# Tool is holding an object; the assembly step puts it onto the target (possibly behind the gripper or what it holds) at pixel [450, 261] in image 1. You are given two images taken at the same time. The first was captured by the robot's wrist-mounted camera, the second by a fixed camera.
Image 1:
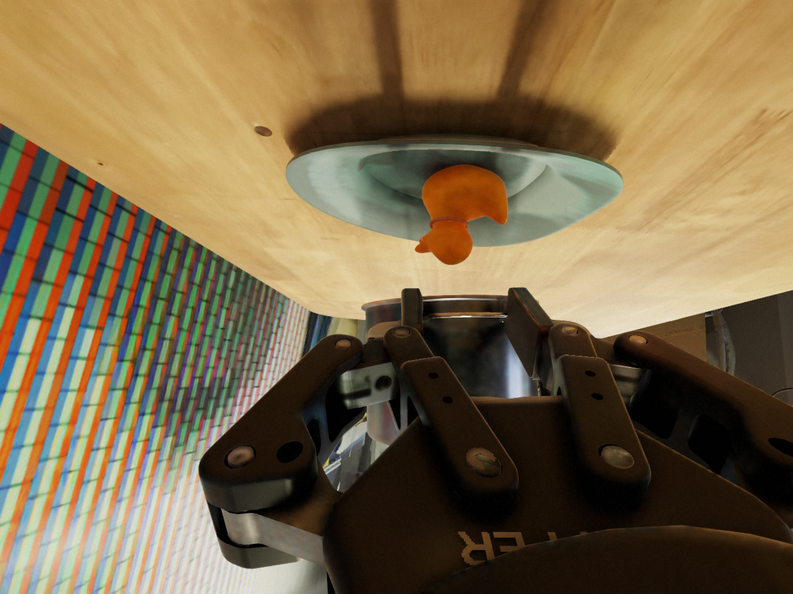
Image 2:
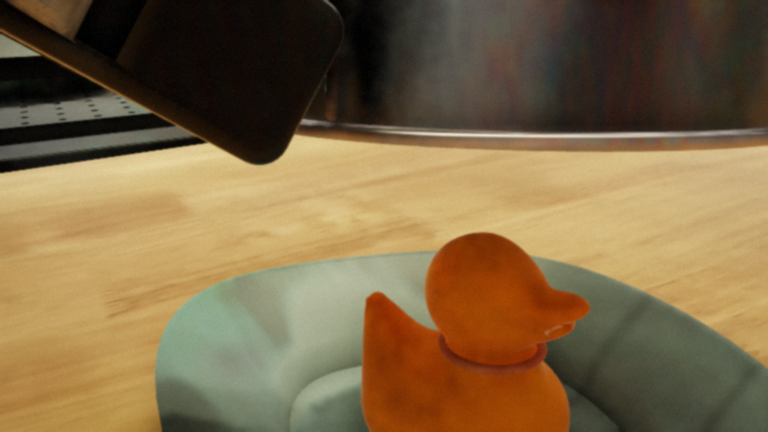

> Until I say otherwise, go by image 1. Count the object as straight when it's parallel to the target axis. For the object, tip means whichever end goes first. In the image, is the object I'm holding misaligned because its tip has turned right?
No

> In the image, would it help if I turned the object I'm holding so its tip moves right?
Yes

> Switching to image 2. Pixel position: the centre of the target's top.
(482, 241)

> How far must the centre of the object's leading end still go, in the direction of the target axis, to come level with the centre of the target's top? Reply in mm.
23.0 mm

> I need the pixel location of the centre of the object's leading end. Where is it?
(511, 121)

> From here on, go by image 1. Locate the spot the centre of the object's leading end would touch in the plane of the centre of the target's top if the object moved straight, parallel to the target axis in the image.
(450, 265)

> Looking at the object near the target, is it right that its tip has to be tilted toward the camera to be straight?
No

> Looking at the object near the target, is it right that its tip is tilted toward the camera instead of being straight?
Yes

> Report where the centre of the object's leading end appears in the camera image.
(447, 304)

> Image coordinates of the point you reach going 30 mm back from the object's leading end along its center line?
(449, 359)

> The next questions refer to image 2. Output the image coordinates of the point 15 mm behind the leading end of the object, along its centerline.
(515, 39)

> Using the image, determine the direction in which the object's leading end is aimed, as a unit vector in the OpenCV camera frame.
[0.00, 0.98, 0.22]

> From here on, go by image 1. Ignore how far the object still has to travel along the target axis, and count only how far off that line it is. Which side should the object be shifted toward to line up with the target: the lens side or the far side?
the lens side

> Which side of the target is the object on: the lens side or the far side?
the far side

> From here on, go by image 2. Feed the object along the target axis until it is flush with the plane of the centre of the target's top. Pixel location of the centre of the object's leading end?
(506, 234)

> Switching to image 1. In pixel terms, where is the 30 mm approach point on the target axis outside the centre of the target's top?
(446, 315)

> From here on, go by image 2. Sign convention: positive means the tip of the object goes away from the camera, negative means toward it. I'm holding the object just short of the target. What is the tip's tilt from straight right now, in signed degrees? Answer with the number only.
-8

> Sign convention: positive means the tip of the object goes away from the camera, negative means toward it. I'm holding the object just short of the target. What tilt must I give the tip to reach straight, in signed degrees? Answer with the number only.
8
